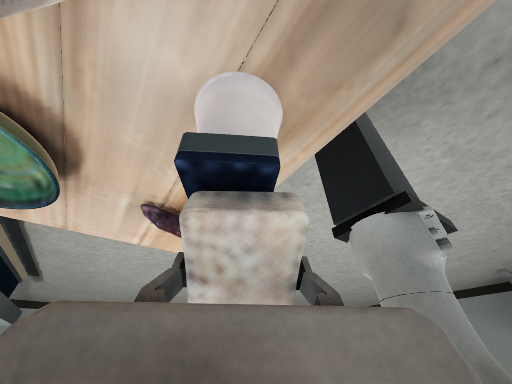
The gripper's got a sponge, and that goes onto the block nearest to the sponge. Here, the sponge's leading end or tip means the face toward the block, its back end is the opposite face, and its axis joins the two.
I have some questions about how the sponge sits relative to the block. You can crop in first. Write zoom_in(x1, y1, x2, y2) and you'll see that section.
zoom_in(90, 100, 340, 350)
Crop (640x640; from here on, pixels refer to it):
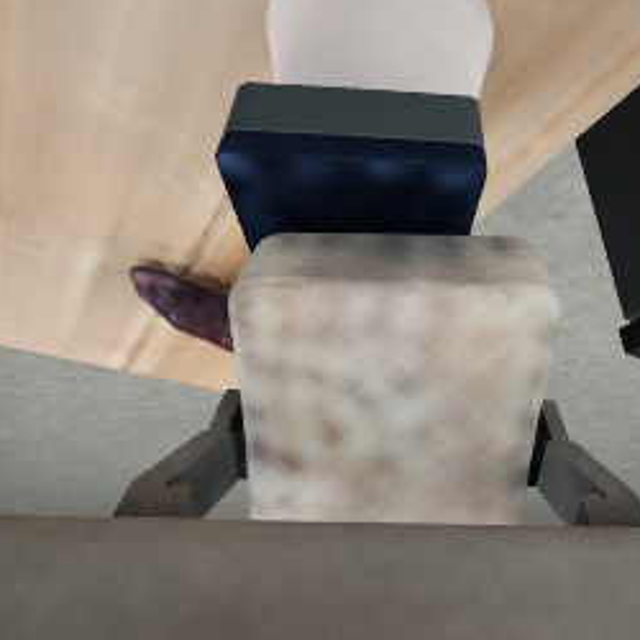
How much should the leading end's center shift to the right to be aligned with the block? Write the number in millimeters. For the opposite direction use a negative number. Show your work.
Leading end at (390, 407), block at (362, 304)
Gap along the axis ≈ 29.5 mm
Pushed straight on, it lands at (393, 320)
Its miss has a component of 31.6 px to the right
Scale that way ≈ 3.07 px/mm
Offset = 31.6 / 3.07 = 10.3 mm
Answer: -10.3
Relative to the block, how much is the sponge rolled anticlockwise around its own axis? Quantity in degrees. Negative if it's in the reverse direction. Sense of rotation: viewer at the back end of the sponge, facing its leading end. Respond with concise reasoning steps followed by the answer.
Across its leading end, its midline runs from (264, 405) to (514, 409)
Matched to the block, that would run from (264, 406) to (514, 409)
So it's rolled about 0°
Answer: 0
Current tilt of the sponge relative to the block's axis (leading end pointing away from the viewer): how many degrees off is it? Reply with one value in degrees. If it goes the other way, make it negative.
27
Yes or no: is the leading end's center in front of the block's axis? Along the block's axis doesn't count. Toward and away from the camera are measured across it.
No
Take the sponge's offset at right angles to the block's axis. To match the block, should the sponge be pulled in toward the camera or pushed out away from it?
Pulled in
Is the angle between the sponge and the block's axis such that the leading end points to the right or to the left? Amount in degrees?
1° right
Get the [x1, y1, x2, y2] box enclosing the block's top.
[210, 153, 491, 384]
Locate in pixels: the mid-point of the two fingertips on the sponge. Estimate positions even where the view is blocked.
(392, 408)
